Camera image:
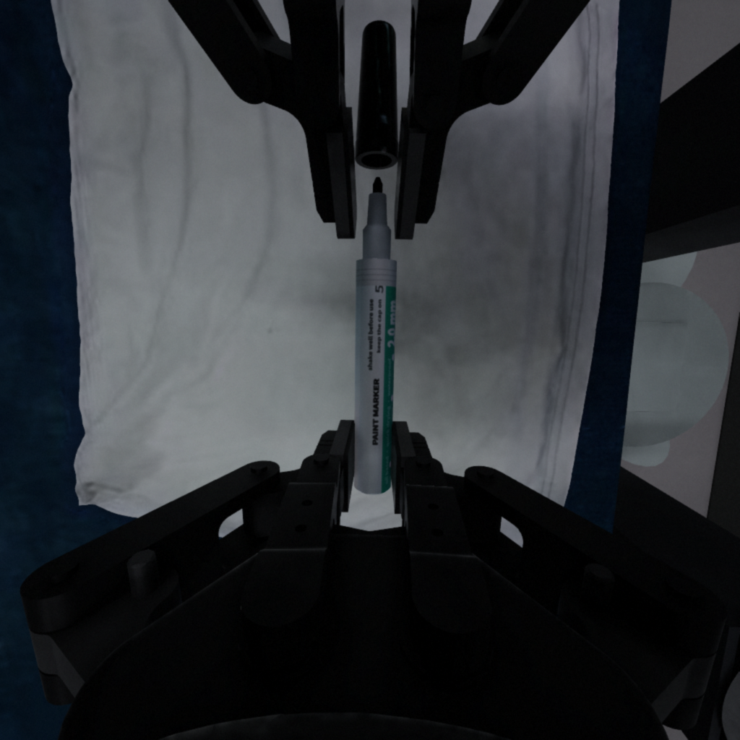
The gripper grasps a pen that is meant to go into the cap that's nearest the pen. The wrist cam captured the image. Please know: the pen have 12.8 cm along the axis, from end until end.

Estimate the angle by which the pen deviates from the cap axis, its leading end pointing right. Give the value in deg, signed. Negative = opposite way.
0
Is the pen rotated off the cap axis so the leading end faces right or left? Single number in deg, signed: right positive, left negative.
0
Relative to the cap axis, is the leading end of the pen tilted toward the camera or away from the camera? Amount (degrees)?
0°
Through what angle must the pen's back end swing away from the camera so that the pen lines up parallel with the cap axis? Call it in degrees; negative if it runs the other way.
0
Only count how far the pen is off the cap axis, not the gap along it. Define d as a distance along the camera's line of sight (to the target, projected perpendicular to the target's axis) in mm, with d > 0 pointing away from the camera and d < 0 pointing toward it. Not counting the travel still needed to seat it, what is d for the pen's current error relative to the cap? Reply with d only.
1.7
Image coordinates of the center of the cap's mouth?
[376, 160]
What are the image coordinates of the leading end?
[377, 177]
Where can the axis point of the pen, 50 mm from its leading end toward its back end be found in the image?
[375, 308]
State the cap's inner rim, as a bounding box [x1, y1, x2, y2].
[361, 153, 391, 167]
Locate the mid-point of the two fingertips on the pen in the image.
[373, 447]
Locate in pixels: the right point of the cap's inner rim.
[391, 161]
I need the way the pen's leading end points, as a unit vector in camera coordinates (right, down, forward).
[0.02, -0.99, -0.15]
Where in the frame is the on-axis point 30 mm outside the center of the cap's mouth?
[374, 242]
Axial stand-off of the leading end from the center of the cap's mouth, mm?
5.3 mm
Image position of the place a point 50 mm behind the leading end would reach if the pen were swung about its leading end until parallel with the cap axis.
[375, 308]
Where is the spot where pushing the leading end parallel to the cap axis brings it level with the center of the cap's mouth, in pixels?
[378, 162]
